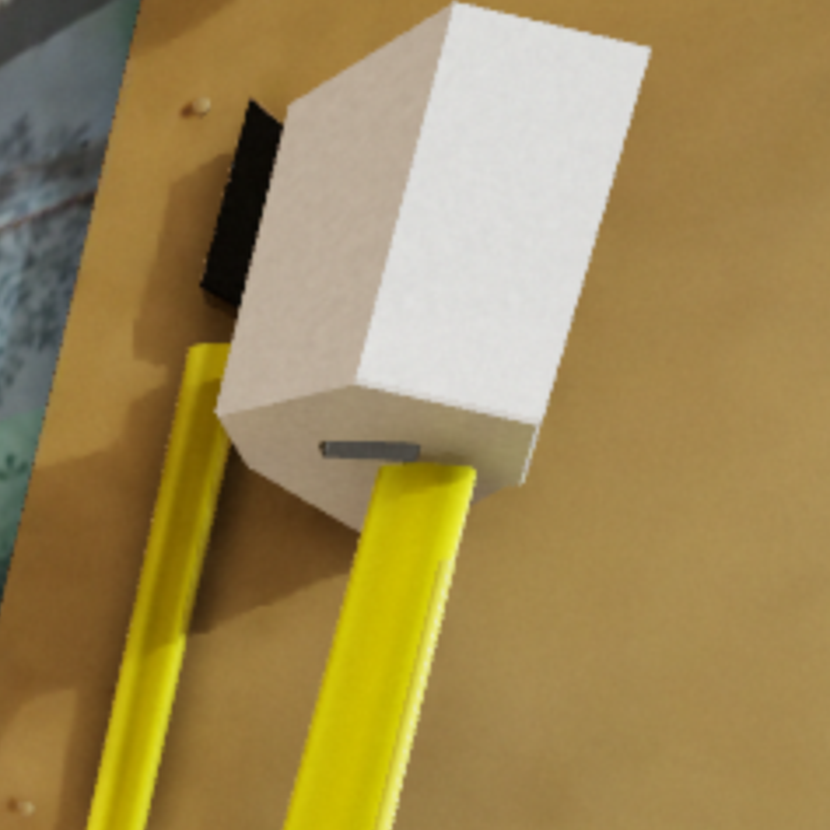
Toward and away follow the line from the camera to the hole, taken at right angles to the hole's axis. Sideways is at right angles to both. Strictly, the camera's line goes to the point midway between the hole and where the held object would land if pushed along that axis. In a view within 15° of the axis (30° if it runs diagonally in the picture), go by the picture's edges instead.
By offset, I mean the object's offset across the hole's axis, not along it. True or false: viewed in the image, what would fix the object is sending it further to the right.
False
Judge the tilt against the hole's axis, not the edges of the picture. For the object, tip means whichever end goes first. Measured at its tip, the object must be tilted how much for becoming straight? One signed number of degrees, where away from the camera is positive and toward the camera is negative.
-10°
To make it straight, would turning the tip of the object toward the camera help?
Yes
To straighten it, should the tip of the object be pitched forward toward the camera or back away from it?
The tip should be pitched forward toward the camera.
